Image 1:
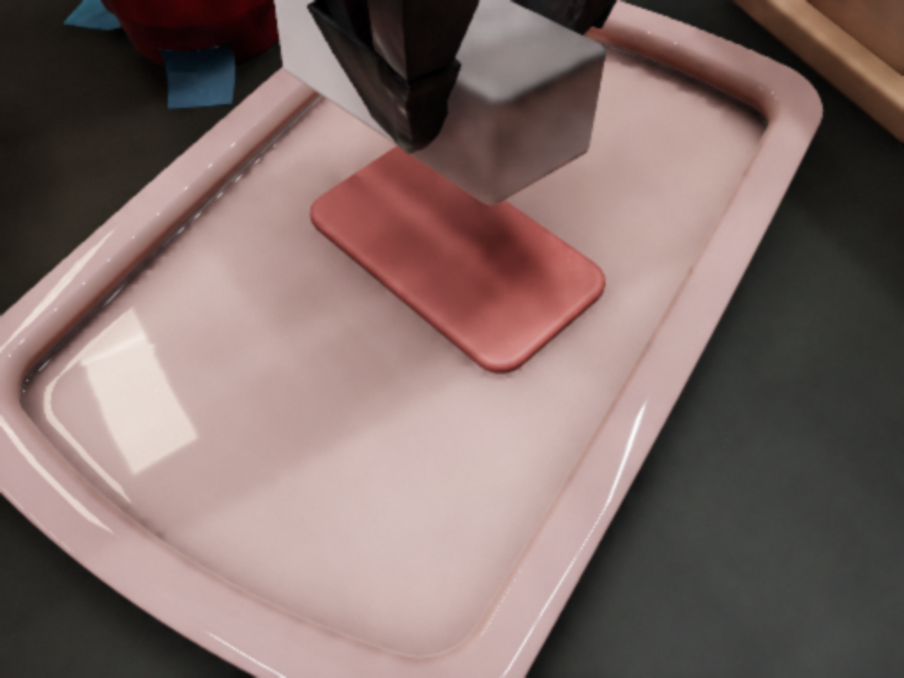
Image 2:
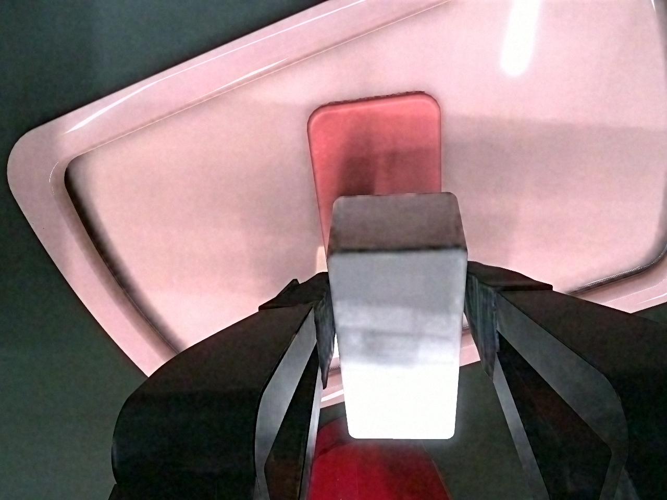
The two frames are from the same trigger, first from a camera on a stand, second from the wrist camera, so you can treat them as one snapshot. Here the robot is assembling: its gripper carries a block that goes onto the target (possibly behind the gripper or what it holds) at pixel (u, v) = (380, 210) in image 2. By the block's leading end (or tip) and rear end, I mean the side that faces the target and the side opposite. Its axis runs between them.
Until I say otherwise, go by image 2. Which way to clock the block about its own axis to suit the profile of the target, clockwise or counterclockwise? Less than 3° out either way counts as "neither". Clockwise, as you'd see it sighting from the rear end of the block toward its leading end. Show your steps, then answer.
Across its leading end, its midline runs from (346, 295) to (448, 293)
Matched to the target, that would run from (346, 296) to (448, 292)
So it's rolled about 1° clockwise
=> neither

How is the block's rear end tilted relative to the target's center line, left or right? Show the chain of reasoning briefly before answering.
Leading end at (397, 294)
20 mm back along its center line: (398, 345)
If it were straight, that would be at (408, 340)
The difference has a component of 10.8 px left
At about 3.79 px/mm, that's 10.8 / 3.79 = 2.8 mm
Its rear end leans asin(2.8 / 20) = 8° that way, so its leading end points right
=> Left

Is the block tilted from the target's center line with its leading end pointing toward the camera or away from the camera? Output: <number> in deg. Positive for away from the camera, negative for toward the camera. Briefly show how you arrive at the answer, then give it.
If it were straight, the block would be seen about 39° from end-on
It's seen about 43° from end-on
Its rear end leans 43 - 39 = 4° away from the camera, so its leading end points toward the camera
=> -4

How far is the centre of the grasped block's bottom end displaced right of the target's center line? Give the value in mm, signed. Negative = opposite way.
-1.7

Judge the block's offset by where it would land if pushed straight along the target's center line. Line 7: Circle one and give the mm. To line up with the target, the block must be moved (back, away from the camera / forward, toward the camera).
Forward, toward the camera, 7.5 mm

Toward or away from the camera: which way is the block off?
Away from the camera
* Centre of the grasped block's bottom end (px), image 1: (427, 113)
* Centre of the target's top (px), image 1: (452, 240)
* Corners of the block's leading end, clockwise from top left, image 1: (283, 75), (380, 36), (588, 156), (490, 213)
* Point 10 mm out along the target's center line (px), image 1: (451, 214)
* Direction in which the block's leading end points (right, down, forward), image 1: [-0.02, 0.68, 0.73]
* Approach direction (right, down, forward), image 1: [0.02, 0.57, 0.82]
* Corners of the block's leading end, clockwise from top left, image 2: (335, 193), (454, 188), (444, 372), (354, 372)
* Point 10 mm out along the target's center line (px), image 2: (384, 225)
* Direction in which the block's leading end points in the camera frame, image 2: [0.07, -0.62, 0.78]
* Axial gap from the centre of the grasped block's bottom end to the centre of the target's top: 37.1 mm
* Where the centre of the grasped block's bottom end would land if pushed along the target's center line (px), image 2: (380, 229)
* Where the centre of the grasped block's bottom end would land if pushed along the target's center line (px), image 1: (434, 224)

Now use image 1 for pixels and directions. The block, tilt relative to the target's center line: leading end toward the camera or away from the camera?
Toward

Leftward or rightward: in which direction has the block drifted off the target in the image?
Leftward

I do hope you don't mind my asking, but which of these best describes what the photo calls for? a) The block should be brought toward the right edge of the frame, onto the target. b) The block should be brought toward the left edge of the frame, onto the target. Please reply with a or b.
a
